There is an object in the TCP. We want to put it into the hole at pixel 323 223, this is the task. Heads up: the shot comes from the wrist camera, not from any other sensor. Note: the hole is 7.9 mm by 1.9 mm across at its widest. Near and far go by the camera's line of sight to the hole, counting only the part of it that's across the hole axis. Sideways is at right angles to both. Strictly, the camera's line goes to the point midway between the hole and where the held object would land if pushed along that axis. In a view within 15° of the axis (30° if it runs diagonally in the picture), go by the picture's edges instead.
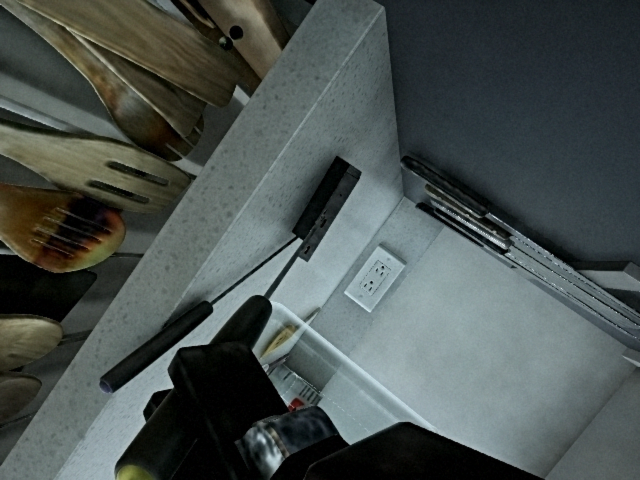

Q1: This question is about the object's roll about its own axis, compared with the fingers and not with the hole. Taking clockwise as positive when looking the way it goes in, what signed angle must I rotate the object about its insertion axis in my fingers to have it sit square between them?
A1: 17°
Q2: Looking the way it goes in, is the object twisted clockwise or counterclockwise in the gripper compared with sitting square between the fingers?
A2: It's twisted counterclockwise in the gripper.
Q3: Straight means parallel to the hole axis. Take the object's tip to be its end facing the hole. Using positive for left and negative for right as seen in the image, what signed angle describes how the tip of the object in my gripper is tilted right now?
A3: -2°
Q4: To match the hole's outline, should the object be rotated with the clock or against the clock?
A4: with
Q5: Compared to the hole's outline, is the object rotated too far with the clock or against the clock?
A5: against
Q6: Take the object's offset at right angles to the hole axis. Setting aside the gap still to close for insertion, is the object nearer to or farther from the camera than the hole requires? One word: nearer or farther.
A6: nearer
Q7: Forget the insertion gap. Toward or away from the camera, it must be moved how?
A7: Away from the camera
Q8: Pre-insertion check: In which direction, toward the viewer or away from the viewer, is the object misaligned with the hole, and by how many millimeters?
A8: Toward the viewer, 9.9 mm
